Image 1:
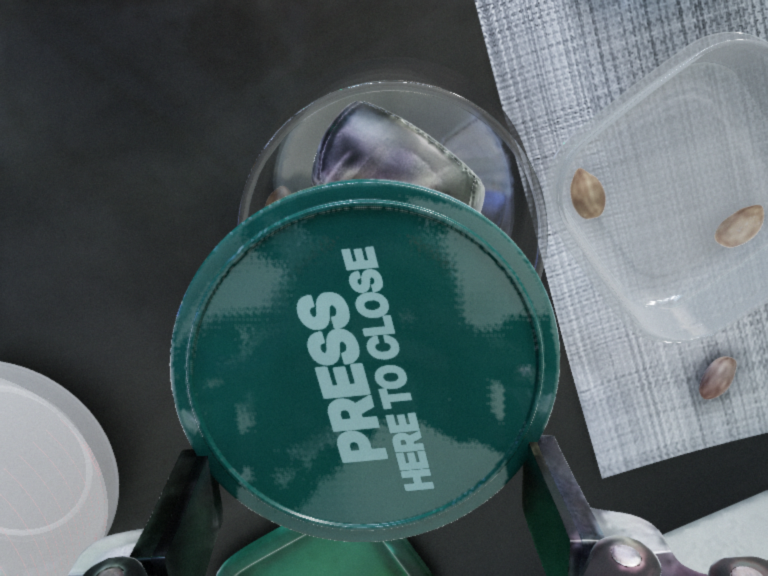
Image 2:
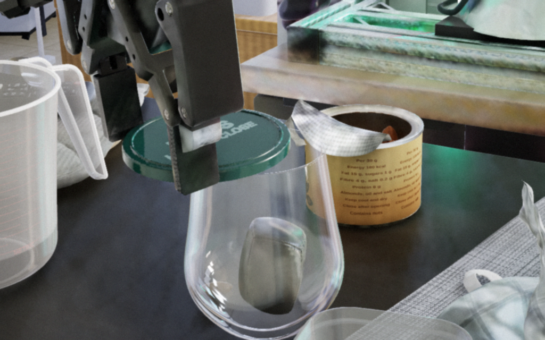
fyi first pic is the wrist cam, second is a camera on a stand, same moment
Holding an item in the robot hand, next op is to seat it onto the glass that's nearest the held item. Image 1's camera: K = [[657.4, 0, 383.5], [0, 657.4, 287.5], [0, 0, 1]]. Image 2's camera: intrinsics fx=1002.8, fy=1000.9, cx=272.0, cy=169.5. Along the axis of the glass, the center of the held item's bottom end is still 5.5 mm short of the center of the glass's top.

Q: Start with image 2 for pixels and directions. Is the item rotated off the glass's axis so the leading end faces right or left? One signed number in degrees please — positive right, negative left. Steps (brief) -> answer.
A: Leading end at (206, 147)
10 mm back along its center line: (205, 130)
If it were straight, that would be at (205, 130)
The difference has a component of 0.1 px left
At about 1.91 px/mm, that's 0.1 / 1.91 = 0.1 mm
Its rear end leans asin(0.1 / 10) = 1° that way, so its leading end points right
So: 1
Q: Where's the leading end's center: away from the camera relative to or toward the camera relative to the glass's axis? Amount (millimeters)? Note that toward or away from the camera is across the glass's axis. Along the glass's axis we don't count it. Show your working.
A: Leading end at (206, 147), glass at (259, 149)
Gap along the axis ≈ 5.5 mm
Pushed straight on, it lands at (207, 157)
Its miss has a component of 5.7 px toward the camera
Scale that way ≈ 0.69 px/mm
Offset = 5.7 / 0.69 = 8.3 mm
So: toward, 8.3 mm
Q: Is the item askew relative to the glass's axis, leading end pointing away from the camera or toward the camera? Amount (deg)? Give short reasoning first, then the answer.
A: Leading end at (206, 147)
10 mm back along its center line: (205, 130)
If it were straight, that would be at (205, 130)
The difference has a component of 0.3 px toward the camera
At about 0.66 px/mm, that's 0.3 / 0.66 = 0.5 mm
Its rear end leans asin(0.5 / 10) = 3° that way, so its leading end points away from the camera
So: away, 3°
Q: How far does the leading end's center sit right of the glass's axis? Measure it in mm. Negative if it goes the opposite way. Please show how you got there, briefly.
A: Leading end at (206, 147), glass at (259, 149)
Gap along the axis ≈ 5.5 mm
Pushed straight on, it lands at (207, 157)
Its miss has a component of 52.4 px left
Scale that way ≈ 1.87 px/mm
Offset = 52.4 / 1.87 = 28.0 mm
So: -28.0
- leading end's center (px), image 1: (366, 368)
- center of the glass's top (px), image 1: (391, 243)
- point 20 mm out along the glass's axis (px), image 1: (391, 263)
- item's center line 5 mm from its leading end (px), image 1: (365, 377)
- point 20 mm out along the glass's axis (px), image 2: (257, 114)
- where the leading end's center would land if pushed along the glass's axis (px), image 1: (367, 359)
